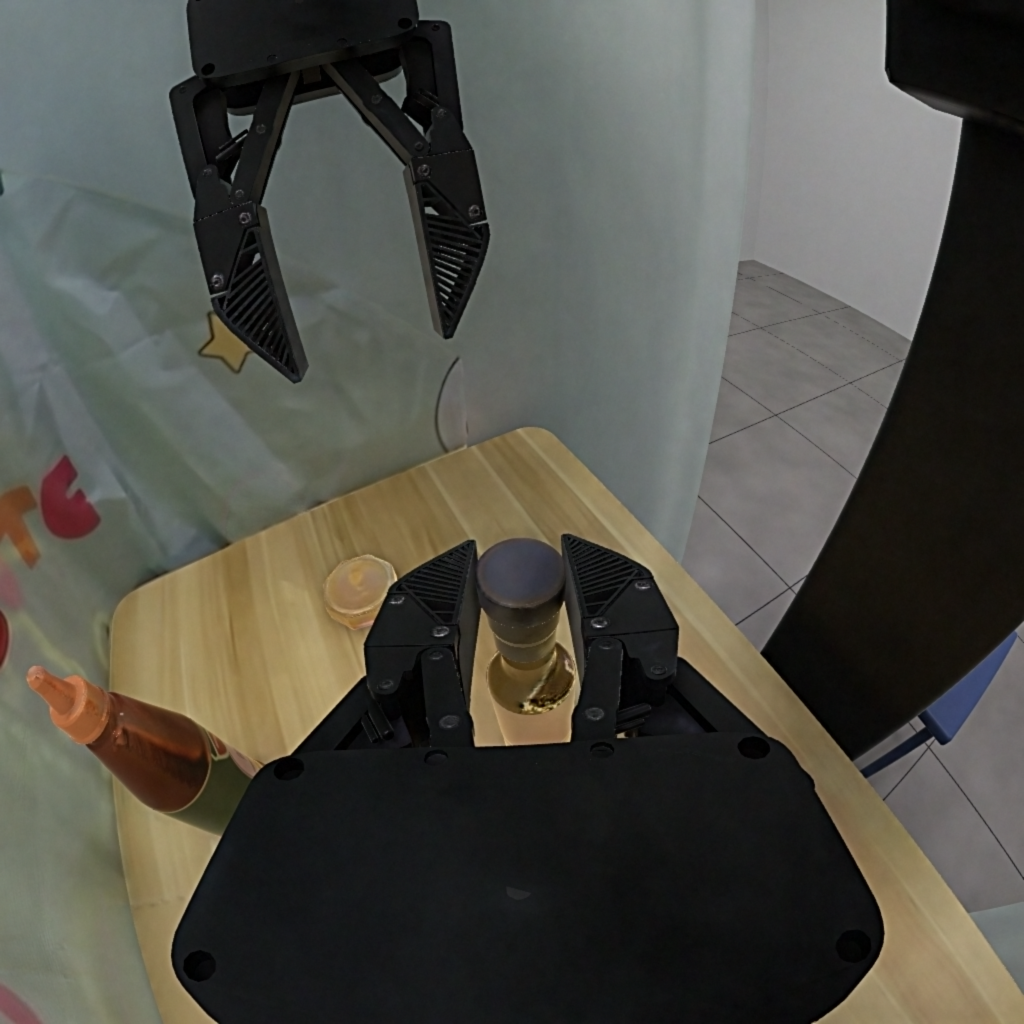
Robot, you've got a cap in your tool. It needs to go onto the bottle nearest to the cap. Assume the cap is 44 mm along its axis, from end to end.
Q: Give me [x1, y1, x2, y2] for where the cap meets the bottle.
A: [470, 530, 640, 700]
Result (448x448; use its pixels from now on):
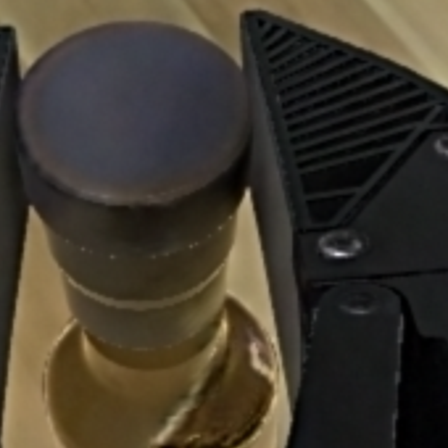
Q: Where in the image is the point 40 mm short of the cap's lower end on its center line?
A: x=131, y=127
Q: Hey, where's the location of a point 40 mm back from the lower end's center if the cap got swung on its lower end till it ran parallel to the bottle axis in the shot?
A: x=127, y=134
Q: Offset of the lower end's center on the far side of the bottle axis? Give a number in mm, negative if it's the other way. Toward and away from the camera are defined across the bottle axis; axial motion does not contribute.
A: -3.0
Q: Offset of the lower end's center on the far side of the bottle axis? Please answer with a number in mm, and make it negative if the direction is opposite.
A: -3.0
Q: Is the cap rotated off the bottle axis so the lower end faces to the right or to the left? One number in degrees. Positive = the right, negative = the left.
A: -0.9
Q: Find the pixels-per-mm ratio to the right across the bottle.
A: 5.8
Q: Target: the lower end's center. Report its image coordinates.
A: x=145, y=279
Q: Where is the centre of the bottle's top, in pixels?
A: x=151, y=305
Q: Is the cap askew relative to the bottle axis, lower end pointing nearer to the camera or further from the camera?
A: Nearer
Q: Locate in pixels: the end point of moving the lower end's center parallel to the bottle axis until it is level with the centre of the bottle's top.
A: x=150, y=321
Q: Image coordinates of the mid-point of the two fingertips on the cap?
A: x=133, y=101
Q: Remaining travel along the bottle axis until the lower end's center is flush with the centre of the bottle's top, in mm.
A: 14.5 mm
